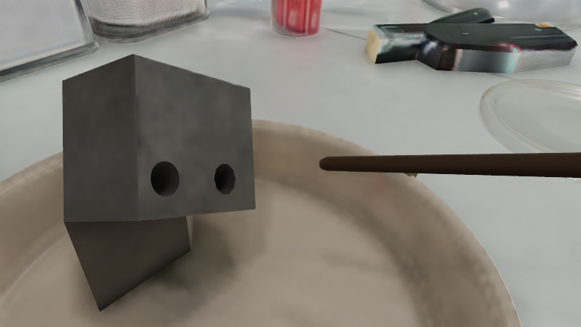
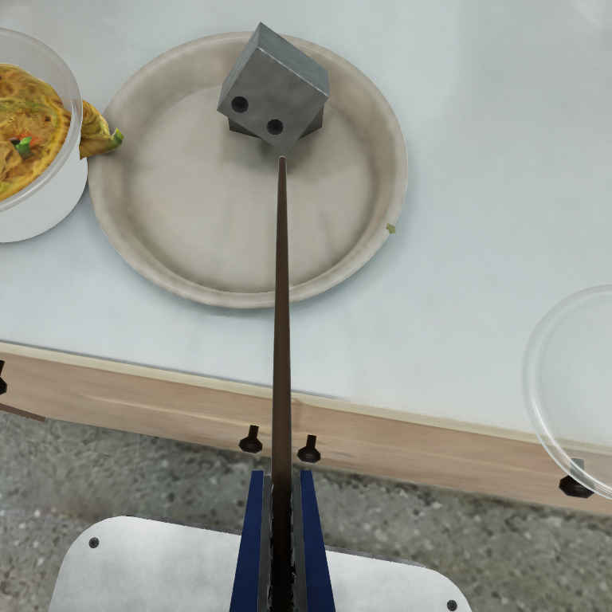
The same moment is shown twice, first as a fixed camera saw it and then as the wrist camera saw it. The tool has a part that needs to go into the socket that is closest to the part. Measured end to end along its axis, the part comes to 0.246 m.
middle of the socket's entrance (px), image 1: (225, 178)
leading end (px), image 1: (321, 163)
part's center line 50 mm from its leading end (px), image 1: (529, 164)
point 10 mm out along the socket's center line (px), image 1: (249, 176)
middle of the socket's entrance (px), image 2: (275, 127)
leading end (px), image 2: (282, 158)
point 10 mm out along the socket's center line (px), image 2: (274, 135)
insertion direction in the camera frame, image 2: [-0.01, -0.71, 0.70]
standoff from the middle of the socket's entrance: 32.5 mm
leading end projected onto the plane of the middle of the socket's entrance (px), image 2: (283, 128)
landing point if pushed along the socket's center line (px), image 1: (233, 172)
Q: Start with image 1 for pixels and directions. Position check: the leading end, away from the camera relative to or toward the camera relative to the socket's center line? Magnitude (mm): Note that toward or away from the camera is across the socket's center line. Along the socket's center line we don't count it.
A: away, 4.3 mm
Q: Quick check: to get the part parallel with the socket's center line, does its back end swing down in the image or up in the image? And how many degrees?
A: up, 5 degrees
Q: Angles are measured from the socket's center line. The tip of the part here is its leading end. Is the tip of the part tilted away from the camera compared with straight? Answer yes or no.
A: no
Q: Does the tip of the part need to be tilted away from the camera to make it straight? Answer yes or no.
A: yes
